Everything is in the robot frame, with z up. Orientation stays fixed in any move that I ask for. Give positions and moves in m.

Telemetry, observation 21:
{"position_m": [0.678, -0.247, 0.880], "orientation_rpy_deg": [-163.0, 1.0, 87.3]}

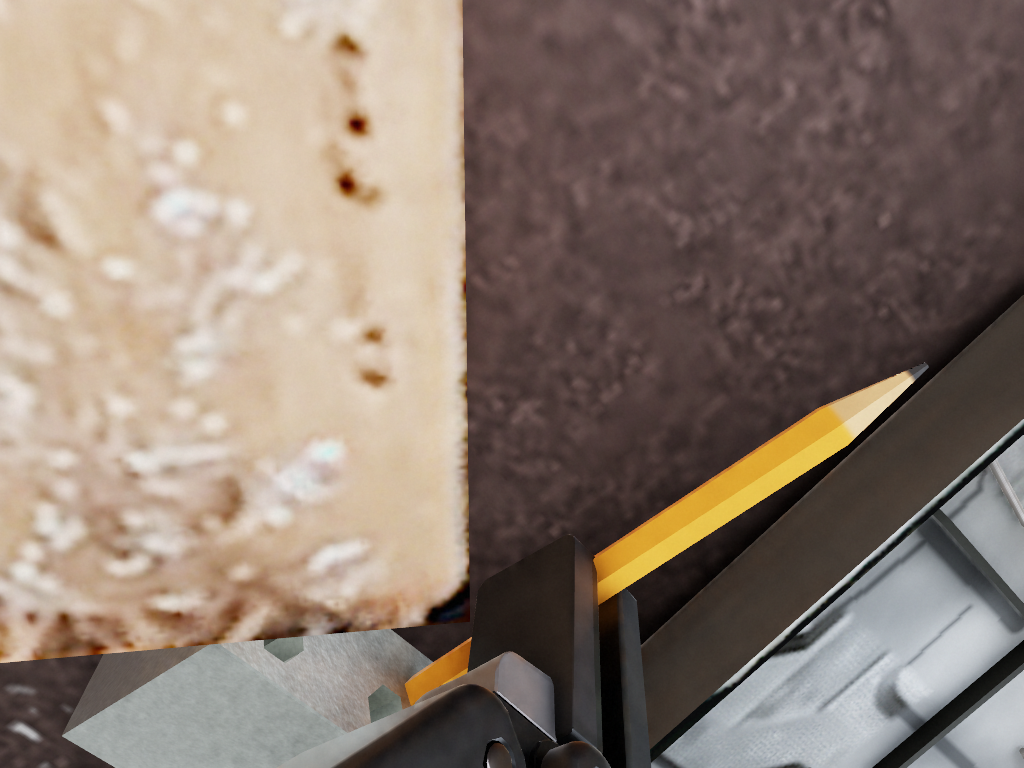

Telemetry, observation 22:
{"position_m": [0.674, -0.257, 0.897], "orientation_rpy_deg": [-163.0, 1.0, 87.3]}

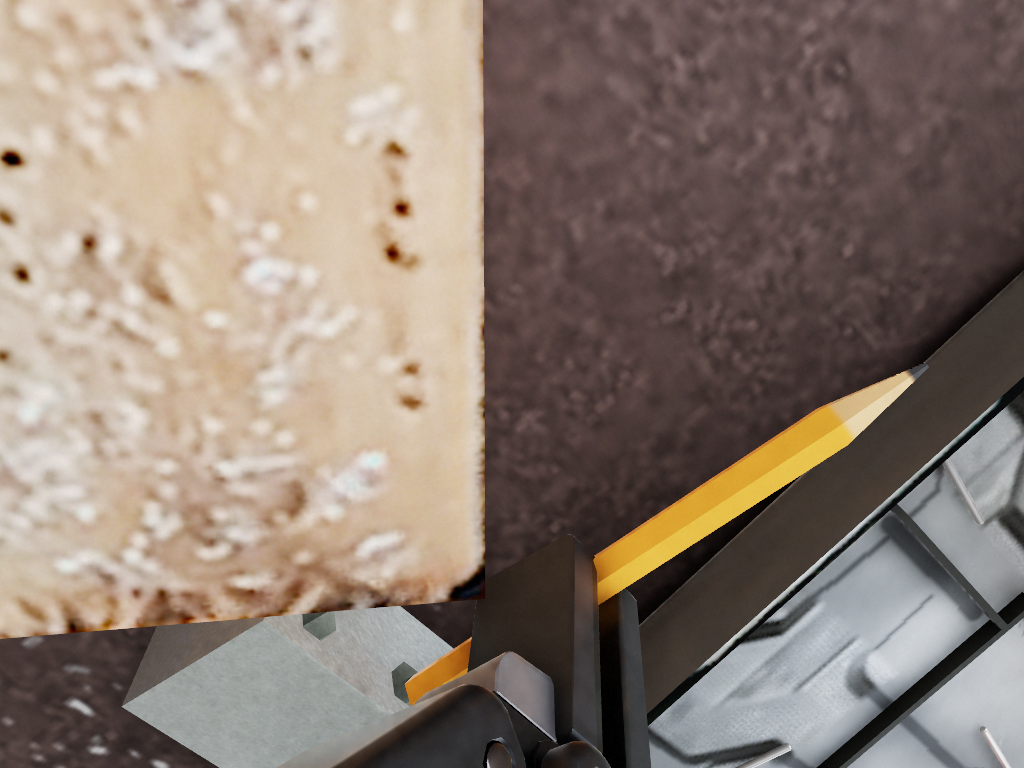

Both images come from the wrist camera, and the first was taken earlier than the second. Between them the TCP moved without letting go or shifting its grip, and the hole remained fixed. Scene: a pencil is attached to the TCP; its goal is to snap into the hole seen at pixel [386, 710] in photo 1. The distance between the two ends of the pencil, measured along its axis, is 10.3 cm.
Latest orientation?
[-163.0, 1.0, 87.3]
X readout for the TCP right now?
0.674 m
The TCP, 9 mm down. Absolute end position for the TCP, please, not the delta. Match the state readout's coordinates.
[0.674, -0.257, 0.888]
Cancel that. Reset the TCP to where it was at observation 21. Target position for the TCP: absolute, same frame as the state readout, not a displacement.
[0.678, -0.247, 0.880]
